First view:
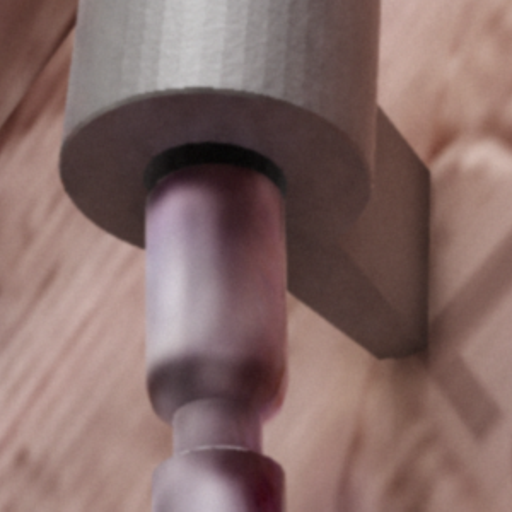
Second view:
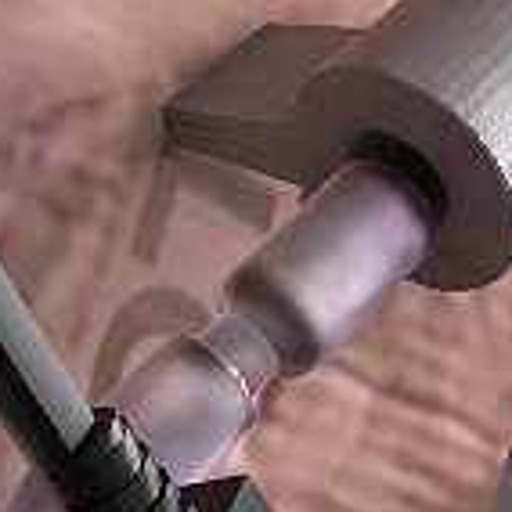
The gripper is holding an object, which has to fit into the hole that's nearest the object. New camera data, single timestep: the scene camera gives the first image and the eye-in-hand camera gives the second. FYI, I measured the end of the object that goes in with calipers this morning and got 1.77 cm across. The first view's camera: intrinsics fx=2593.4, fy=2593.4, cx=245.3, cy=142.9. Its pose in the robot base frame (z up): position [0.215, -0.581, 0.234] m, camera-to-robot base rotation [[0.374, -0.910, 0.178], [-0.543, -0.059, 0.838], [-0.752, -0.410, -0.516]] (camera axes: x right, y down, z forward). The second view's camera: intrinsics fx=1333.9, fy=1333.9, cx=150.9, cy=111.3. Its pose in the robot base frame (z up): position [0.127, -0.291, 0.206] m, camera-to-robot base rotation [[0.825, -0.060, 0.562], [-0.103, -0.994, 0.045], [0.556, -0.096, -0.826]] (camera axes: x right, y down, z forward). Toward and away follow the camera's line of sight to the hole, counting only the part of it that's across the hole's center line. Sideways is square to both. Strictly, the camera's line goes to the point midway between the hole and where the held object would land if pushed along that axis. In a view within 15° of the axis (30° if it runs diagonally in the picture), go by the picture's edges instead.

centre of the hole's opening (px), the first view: (215, 182)
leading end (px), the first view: (214, 197)
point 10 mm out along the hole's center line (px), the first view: (209, 247)
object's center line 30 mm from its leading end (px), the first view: (216, 406)
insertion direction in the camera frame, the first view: [0.07, -0.83, 0.56]
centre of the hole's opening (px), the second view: (395, 183)
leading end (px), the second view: (391, 204)
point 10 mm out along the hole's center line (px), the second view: (355, 221)
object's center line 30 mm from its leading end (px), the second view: (257, 333)
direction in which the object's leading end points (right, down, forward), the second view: [0.70, -0.57, 0.44]
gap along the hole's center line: 3.5 mm
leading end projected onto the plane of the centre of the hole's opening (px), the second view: (404, 191)
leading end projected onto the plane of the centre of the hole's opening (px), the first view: (216, 175)
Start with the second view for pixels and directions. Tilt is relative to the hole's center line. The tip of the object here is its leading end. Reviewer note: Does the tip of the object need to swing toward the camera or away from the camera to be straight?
The tip needs to swing 5° away from the camera.
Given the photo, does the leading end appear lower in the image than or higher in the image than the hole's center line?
lower
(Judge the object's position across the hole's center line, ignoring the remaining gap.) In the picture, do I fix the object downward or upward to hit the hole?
Fix it upward in the picture.
